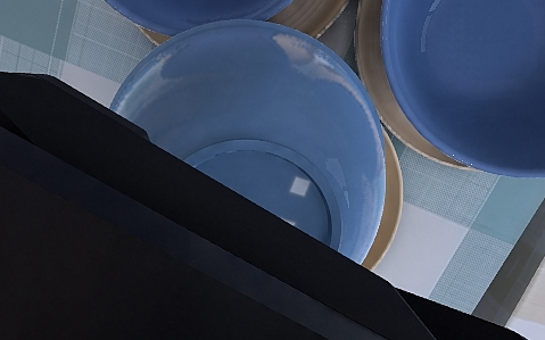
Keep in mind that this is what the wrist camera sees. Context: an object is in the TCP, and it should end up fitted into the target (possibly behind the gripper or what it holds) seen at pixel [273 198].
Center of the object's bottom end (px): (244, 173)
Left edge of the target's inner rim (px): (158, 194)
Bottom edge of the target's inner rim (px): (272, 306)
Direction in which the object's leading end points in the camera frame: [-0.04, -0.28, 0.96]

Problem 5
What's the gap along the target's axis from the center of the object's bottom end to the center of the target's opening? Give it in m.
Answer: Hard to tell from this far: roughly 0.052 to 0.082 m. A closer look would help.
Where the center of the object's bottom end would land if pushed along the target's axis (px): (260, 155)

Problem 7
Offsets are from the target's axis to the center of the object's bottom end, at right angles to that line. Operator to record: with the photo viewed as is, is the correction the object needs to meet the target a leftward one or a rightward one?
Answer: Rightward

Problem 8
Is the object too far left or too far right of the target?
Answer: left

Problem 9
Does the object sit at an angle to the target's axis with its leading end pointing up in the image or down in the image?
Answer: Up

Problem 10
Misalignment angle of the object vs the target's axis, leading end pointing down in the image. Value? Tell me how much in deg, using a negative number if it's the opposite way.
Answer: -3

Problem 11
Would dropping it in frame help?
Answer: Yes

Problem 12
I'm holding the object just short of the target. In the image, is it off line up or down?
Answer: up

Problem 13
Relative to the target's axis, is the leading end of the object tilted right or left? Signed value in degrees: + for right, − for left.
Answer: -11

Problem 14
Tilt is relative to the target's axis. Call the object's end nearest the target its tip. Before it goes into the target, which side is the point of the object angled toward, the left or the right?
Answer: It's angled toward the left.
